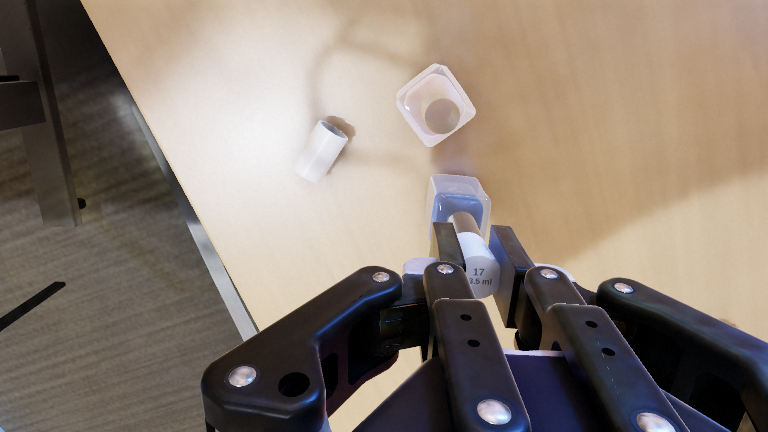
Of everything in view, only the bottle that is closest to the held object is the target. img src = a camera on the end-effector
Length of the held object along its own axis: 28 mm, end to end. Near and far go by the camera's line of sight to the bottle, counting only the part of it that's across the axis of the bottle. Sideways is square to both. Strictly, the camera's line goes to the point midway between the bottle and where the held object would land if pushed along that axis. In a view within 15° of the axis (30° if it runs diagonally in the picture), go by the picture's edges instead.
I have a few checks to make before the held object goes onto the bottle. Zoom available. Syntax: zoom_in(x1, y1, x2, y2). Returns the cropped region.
zoom_in(420, 230, 520, 330)
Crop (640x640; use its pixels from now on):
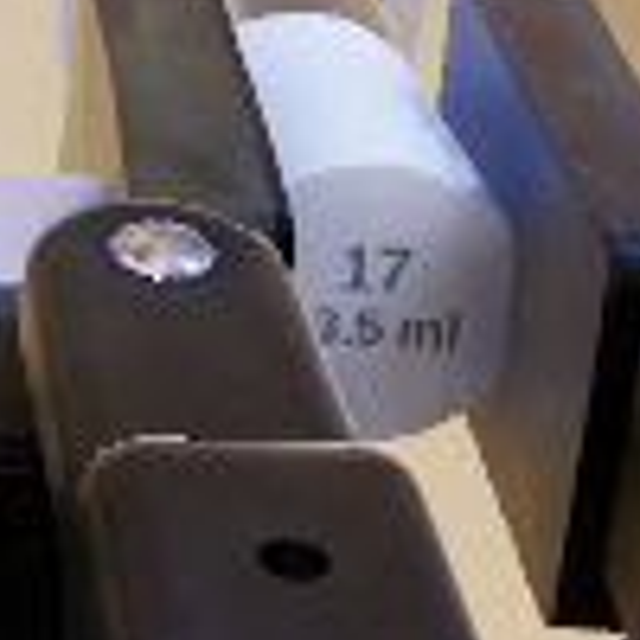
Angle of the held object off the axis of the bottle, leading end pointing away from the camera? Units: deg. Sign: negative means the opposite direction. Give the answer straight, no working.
6.2
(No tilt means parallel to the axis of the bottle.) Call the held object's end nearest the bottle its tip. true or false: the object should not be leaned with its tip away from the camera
true
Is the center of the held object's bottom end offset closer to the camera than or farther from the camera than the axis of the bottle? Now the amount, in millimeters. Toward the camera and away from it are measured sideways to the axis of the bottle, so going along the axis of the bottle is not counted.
0 mm
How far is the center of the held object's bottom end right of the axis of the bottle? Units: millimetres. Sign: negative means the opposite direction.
-2
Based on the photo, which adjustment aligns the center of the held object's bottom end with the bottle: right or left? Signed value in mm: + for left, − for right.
-2
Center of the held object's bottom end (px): (294, 143)
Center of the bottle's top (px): (314, 108)
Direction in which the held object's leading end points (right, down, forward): [0.03, -0.23, 0.97]
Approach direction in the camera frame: [0.03, -0.34, 0.94]
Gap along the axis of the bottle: 3 mm
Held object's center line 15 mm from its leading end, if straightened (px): (331, 252)
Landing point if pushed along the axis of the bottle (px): (286, 121)
